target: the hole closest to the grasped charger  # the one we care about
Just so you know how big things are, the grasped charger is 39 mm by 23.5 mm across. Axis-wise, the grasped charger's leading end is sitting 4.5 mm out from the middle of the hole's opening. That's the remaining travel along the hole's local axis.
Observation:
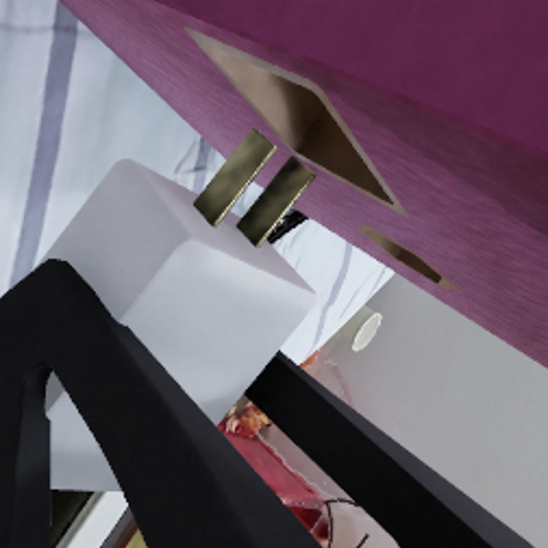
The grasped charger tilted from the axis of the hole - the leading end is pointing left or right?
Right
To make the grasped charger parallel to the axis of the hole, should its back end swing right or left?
Right
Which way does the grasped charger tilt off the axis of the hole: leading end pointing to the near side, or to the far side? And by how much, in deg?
12 deg to the near side
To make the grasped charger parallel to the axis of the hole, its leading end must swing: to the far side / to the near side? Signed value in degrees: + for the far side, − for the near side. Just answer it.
12
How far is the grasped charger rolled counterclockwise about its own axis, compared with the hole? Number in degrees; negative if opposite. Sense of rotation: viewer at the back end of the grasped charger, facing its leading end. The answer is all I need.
5
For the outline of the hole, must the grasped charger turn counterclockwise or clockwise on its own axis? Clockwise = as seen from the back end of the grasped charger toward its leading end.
Clockwise
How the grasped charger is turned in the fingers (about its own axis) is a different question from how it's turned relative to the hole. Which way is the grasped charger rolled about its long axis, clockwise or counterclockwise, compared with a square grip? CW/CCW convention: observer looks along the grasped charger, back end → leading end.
Counterclockwise
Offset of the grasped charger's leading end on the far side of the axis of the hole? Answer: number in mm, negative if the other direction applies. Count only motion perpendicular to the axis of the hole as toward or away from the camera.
2.5
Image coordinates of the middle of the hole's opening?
(303, 128)
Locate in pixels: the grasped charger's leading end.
(285, 151)
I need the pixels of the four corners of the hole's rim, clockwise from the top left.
(199, 40), (315, 91), (396, 207), (295, 152)
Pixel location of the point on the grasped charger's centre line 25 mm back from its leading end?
(196, 263)
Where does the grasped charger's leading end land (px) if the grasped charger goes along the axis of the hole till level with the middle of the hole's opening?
(300, 130)
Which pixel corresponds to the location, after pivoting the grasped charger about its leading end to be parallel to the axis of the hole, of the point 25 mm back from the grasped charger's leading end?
(198, 271)
